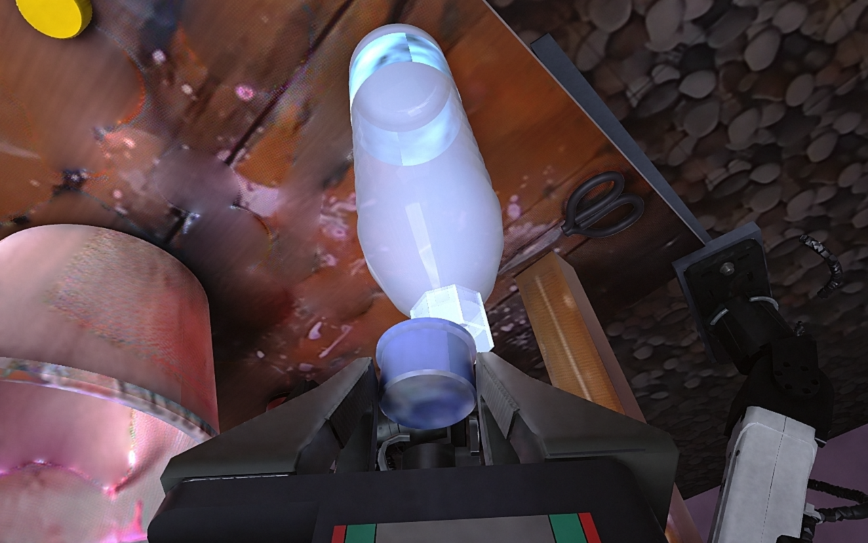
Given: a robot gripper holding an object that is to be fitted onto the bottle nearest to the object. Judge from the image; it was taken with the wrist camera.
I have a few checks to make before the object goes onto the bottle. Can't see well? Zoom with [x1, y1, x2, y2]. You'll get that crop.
[300, 230, 560, 490]
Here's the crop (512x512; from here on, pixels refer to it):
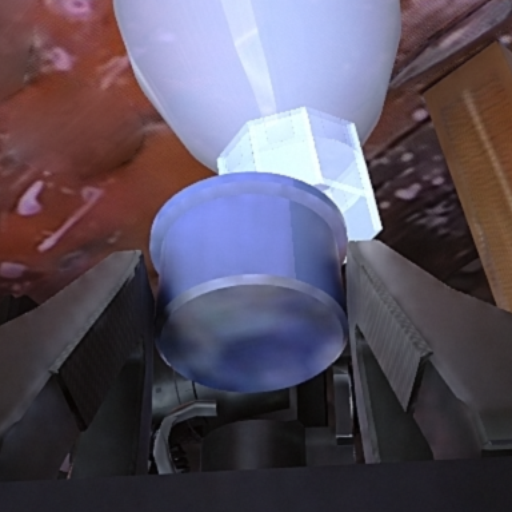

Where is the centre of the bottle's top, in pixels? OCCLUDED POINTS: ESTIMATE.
(305, 229)

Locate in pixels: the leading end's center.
(248, 240)

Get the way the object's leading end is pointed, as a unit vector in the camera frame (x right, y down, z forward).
[-0.03, -0.65, 0.76]

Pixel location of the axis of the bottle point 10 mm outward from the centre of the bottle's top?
(315, 278)

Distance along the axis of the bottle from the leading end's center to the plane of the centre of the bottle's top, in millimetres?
2.8 mm

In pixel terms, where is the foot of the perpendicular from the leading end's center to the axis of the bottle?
(308, 242)

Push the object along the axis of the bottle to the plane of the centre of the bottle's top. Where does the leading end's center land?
(246, 226)

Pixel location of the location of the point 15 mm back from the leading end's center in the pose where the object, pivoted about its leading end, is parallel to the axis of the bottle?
(261, 317)

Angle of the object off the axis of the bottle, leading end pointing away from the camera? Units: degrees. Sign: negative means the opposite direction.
+5

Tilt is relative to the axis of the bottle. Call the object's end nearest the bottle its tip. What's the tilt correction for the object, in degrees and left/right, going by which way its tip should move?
5° left

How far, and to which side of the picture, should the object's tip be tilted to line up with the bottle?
5° to the left

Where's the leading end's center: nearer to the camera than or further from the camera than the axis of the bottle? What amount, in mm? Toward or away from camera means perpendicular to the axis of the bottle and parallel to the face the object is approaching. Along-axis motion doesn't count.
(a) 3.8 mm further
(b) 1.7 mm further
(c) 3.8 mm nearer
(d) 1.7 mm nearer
c

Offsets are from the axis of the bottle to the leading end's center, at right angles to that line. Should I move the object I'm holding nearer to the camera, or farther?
I should move it farther.
